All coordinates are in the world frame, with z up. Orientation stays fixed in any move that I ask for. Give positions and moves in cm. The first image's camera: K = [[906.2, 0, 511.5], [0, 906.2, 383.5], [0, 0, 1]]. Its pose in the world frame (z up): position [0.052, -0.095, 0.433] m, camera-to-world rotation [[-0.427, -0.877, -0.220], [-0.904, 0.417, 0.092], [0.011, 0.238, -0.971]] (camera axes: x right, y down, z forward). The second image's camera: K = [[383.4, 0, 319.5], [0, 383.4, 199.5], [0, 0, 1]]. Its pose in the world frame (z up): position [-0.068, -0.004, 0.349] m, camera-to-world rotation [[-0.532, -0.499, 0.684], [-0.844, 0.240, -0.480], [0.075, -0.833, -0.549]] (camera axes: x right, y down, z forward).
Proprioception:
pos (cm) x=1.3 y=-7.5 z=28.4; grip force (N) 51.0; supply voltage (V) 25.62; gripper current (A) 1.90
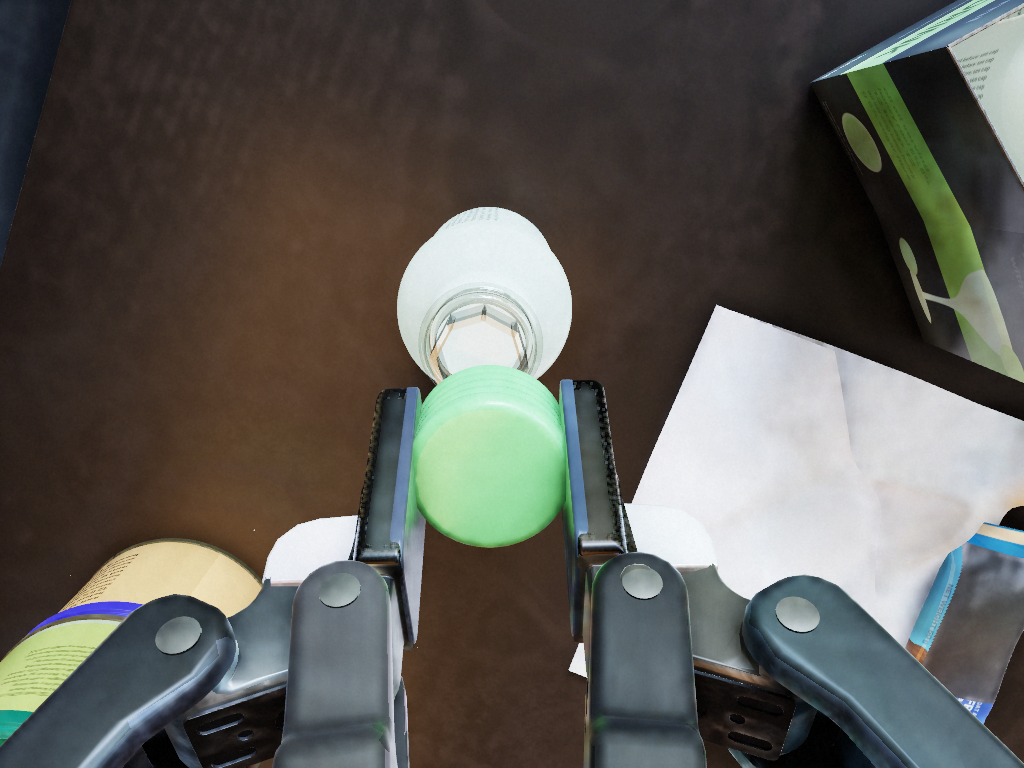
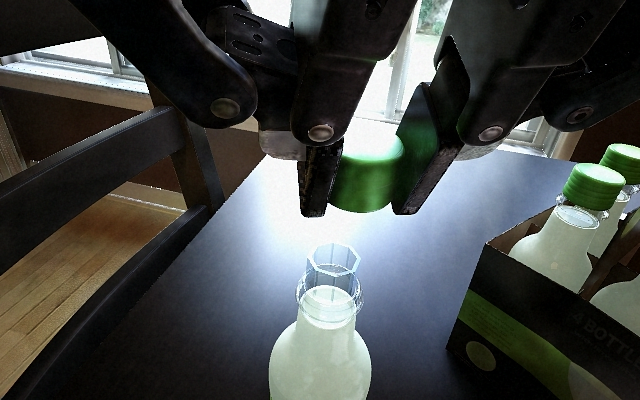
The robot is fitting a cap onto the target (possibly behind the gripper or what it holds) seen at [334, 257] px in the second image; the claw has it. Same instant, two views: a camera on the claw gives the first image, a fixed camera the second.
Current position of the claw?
x=1.3 y=-7.5 z=28.4
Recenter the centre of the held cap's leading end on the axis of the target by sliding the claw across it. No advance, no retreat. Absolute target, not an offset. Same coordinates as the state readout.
x=1.8 y=-7.4 z=28.4
